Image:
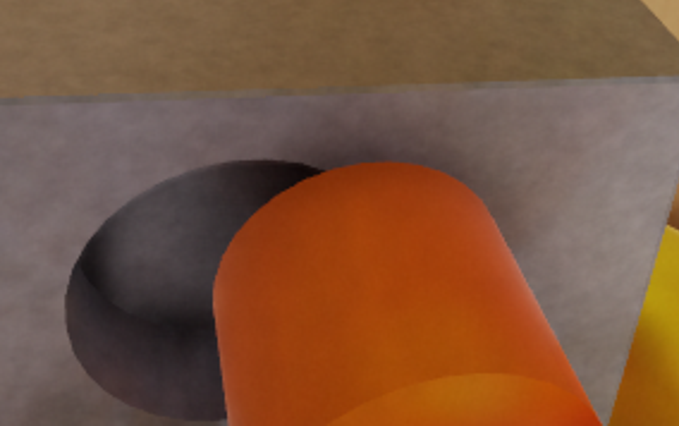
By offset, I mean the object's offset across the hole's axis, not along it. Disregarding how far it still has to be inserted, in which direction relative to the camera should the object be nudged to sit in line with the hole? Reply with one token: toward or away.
toward
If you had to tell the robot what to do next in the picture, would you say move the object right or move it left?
I'd say move it left.
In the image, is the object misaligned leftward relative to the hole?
No
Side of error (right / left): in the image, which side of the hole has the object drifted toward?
Right
